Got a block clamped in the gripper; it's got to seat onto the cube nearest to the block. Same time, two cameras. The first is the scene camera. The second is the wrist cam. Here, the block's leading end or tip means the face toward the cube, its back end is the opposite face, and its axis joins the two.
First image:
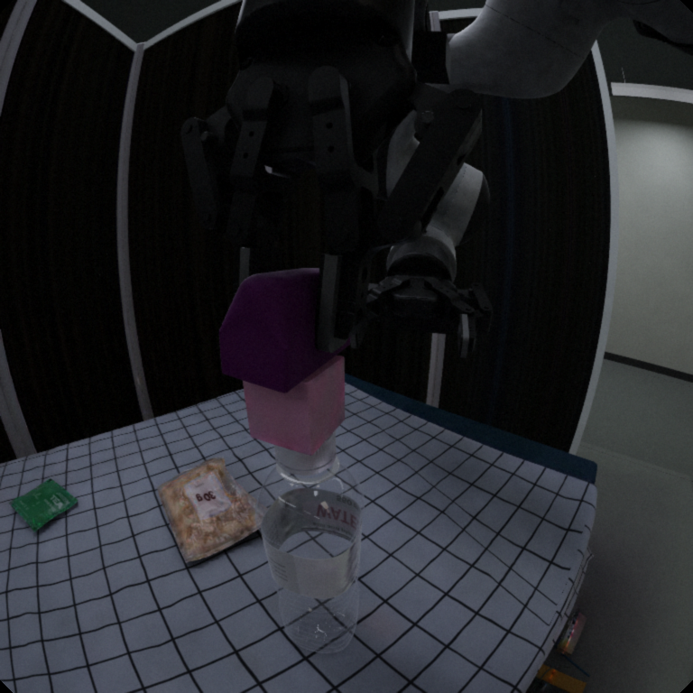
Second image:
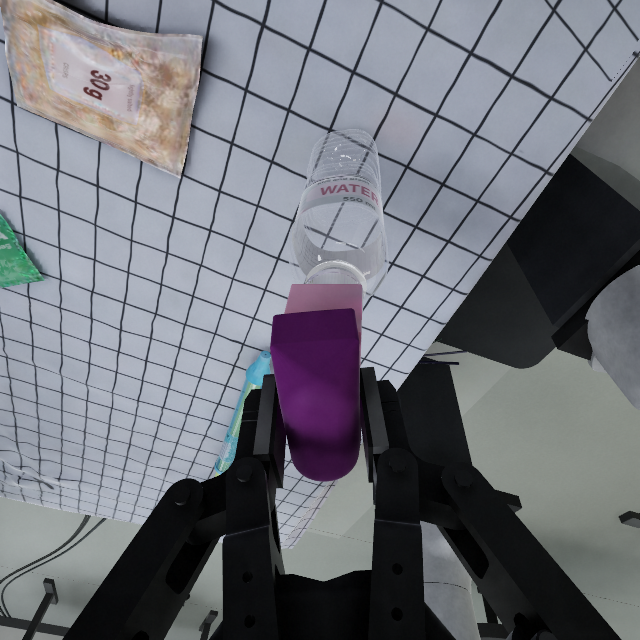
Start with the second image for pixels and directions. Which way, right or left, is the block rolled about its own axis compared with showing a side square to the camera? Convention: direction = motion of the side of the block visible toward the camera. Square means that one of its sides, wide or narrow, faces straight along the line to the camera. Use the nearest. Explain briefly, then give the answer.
Across its leading end, its midline runs from x=283, y=369 to x=356, y=364
Square to the camera, that would run from x=282, y=367 to x=356, y=365
So it's rolled about 3° left
=> Left
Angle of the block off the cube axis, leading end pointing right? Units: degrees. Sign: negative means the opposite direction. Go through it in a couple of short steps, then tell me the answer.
Leading end at x=319, y=366
30 mm back along its center line: x=321, y=427
If it were straight, that would be at x=313, y=426
The difference has a component of 8.1 px right
At about 2.72 px/mm, that's 8.1 / 2.72 = 3.0 mm
Its back end leans asin(3.0 / 30) = 6° that way, so its leading end points left
=> -6
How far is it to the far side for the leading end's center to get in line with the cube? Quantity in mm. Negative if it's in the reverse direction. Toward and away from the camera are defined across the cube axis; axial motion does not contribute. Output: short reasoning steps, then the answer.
The second image: leading end at x=319, y=366, cube at x=321, y=362
The first image: leading end at x=292, y=357, cube at x=294, y=361
Let g be the gap along the axis, d the offset away from the second image's camera, and s the offset to the right in the second image
s ≈ -0.6 mm
In the second image it looks 1.8 mm out along the axis: 0.72 g + 0.69 d = 1.8
In the first image it looks 2.1 mm out along the axis: 0.94 g - 0.26 d - 0.21 s = 2.1
Solving: g = 2.2 mm, d = 0.3 mm
=> -0.3
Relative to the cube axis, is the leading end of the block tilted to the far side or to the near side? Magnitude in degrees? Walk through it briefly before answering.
Leading end at x=319, y=366
30 mm back along its center line: x=321, y=427
If it were straight, that would be at x=313, y=426
The difference has a component of 0.1 px to the far side
At about 1.62 px/mm, that's 0.1 / 1.62 = 0.1 mm
Its back end leans asin(0.1 / 30) = 0° that way
=> 0 degrees
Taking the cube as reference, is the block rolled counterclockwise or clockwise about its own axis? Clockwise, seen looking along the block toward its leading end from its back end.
Counterclockwise
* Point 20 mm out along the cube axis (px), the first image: x=292, y=317
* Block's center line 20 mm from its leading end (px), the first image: x=294, y=313
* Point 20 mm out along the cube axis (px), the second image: x=317, y=399
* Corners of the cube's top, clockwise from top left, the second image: x=277, y=330, x=362, y=332, x=360, y=391, x=286, y=389
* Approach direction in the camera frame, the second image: [0.08, -0.64, 0.76]
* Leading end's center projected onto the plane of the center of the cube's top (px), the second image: x=319, y=363
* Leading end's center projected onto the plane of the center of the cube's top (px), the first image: x=293, y=361
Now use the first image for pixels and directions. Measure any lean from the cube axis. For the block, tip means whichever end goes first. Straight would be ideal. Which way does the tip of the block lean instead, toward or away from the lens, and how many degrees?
Away from the lens, 4°
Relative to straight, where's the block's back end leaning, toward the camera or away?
It's leaning toward the camera.
